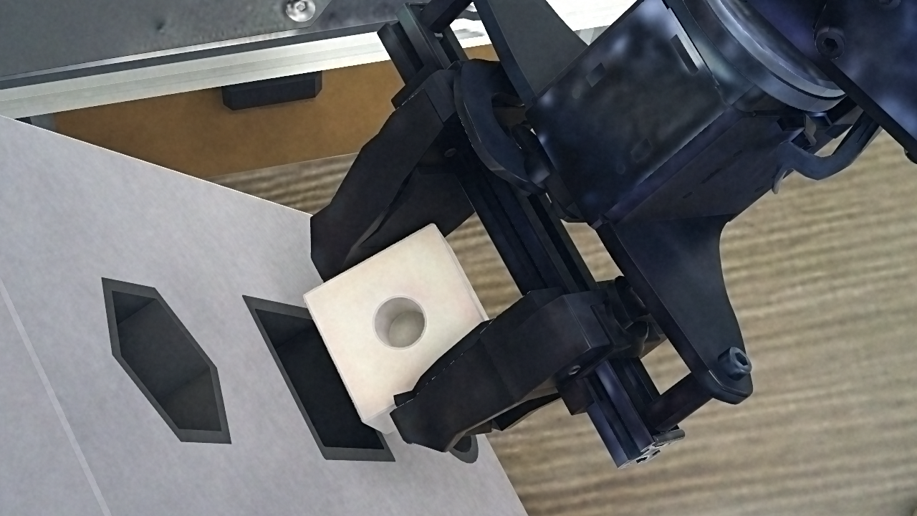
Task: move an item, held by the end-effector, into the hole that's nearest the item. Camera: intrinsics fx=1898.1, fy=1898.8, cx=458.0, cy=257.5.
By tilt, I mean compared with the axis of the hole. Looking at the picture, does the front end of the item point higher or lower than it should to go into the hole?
higher
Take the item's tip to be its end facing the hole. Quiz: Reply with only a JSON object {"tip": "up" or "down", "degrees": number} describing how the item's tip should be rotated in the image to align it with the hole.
{"tip": "down", "degrees": 4.2}
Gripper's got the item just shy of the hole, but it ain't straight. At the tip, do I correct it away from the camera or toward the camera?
Away
